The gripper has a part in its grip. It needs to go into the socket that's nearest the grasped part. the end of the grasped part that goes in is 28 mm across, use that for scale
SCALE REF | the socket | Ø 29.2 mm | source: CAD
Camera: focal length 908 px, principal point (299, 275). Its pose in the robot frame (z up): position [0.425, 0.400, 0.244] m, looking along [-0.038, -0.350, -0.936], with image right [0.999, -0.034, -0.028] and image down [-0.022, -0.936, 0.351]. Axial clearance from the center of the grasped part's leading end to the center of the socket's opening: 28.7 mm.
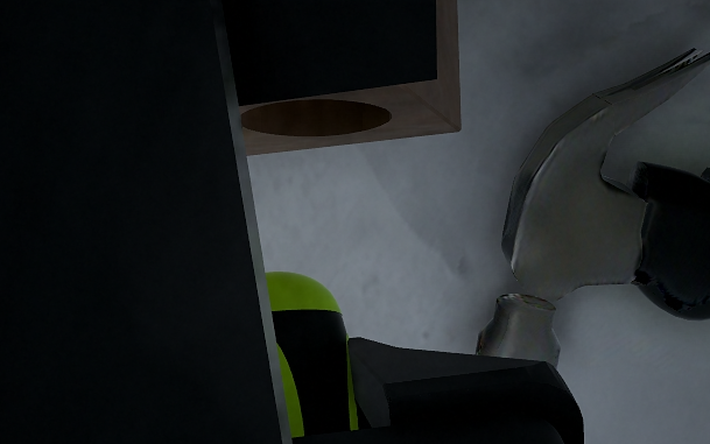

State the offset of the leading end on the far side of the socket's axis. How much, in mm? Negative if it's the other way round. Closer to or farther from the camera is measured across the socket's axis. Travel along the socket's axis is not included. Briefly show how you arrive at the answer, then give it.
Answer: Leading end at (270, 273), socket at (314, 119)
Gap along the axis ≈ 28.7 mm
Pushed straight in, it lands at (267, 125)
Its miss has a component of 4.9 px farther from the camera
Scale that way ≈ 1.23 px/mm
Offset = 4.9 / 1.23 = 4.0 mm
=> 4.0

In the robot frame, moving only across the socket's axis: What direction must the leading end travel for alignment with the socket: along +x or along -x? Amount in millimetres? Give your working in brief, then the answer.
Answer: Move right ≈ 8.9 mm, along [1.00, -0.02, -0.04]
Move farther from the camera ≈ -4.0 mm, along [-0.04, -0.41, -0.91]
x: 8.9 × 1.0 + -4.0 × -0.04 = 9.1 mm
=> +x, 9.1 mm

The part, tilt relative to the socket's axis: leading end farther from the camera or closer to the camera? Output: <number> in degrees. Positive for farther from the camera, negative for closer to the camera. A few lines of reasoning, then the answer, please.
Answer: If it were straight, the part would be seen about 86° from end-on
It's seen about 78° from end-on
Its tail end leans 86 - 78 = 8° closer to the camera, so its leading end points farther from the camera
=> 8

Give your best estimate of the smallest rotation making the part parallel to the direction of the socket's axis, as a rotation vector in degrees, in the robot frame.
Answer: [7, -2, -4]

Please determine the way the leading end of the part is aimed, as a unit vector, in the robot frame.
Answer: [-0.08, 0.85, -0.53]

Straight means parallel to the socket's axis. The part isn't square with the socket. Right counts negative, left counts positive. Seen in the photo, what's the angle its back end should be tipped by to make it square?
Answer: 4°

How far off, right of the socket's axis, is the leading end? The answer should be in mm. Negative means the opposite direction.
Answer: -8.9

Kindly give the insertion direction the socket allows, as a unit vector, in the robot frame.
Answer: [0.00, 0.91, -0.41]
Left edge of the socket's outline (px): (236, 121)
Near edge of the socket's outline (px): (316, 99)
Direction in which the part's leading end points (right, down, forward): [-0.10, -0.98, 0.20]
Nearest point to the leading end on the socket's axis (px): (317, 270)
